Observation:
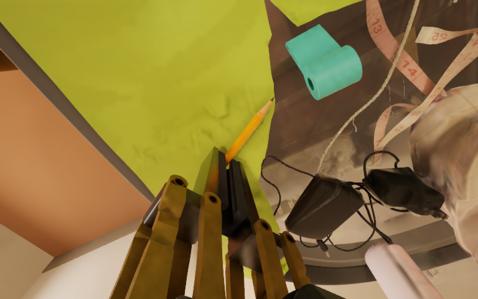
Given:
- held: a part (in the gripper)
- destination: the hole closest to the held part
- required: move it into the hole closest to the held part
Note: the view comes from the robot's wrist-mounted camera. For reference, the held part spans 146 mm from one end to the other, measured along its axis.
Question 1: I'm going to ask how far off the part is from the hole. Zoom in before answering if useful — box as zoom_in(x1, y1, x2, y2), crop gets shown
zoom_in(200, 40, 330, 170)
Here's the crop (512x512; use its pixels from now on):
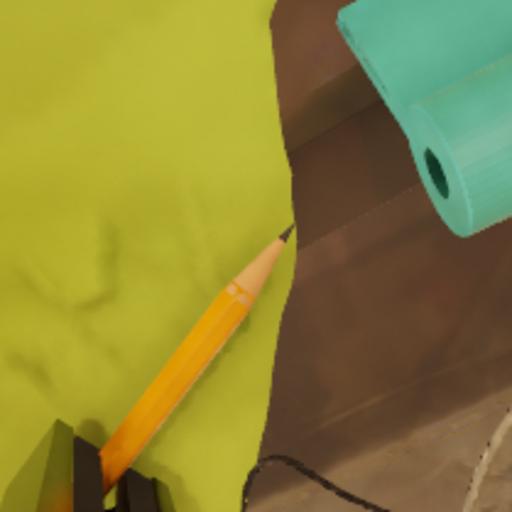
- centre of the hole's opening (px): [436, 173]
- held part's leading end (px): [294, 224]
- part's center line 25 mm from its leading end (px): [216, 325]
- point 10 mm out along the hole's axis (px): [385, 199]
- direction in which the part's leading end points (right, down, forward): [0.59, -0.76, -0.28]
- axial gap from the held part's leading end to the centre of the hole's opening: 27.1 mm
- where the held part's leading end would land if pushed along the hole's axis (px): [425, 157]
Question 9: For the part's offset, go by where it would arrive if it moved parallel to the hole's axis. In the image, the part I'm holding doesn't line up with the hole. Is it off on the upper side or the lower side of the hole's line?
upper
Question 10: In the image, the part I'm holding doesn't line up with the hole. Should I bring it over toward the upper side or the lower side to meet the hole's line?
lower
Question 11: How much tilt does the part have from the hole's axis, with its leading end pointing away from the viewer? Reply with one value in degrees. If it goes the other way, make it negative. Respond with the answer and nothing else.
-2.1
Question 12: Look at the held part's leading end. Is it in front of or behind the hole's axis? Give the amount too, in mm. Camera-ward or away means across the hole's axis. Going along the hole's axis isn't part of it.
behind, 2.8 mm
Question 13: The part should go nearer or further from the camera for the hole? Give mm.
Nearer, 2.8 mm.
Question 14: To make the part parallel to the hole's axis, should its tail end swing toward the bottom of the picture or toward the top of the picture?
up
